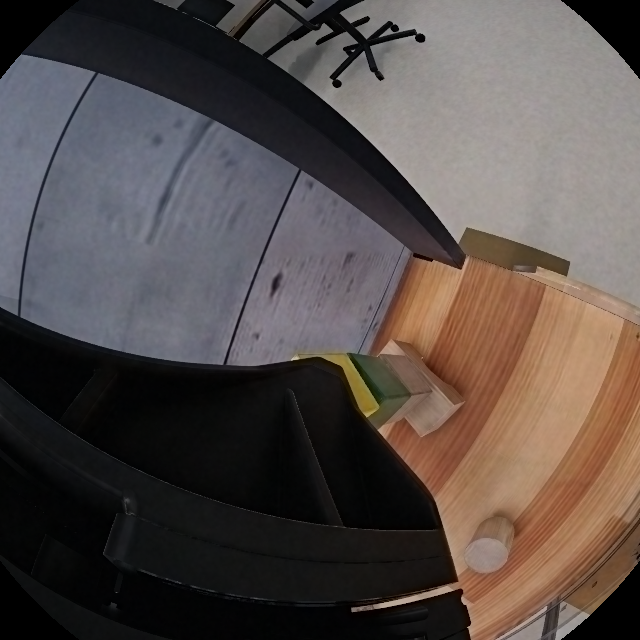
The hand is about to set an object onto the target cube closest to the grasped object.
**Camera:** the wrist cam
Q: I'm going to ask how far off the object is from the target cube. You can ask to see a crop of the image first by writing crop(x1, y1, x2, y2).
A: crop(270, 310, 420, 460)
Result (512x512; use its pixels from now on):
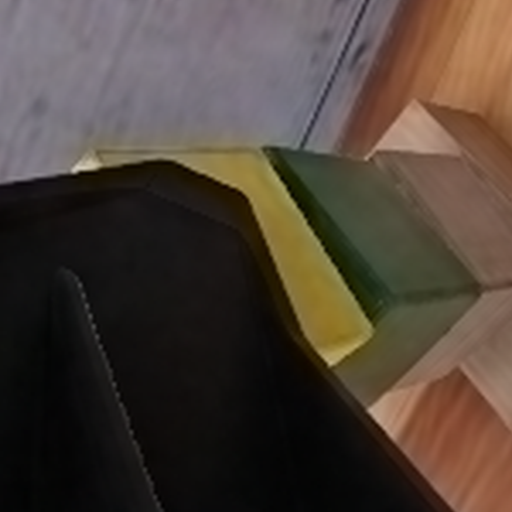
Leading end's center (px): (246, 296)
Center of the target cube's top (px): (259, 291)
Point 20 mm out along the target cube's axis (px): (154, 296)
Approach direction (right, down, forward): [0.69, 0.17, 0.70]
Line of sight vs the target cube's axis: 38°
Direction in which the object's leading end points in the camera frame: [0.68, 0.09, 0.73]
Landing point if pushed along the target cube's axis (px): (259, 295)
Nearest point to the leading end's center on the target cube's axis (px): (246, 291)
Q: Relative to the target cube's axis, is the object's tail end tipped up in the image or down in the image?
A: Down
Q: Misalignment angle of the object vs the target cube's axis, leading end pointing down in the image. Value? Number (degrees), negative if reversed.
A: -5
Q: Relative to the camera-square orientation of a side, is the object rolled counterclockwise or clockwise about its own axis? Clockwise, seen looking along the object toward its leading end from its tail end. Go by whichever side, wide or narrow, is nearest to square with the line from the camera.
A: Counterclockwise
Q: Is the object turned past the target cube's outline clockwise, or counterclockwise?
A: clockwise
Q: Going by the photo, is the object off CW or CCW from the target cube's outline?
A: It's off 9° CW.
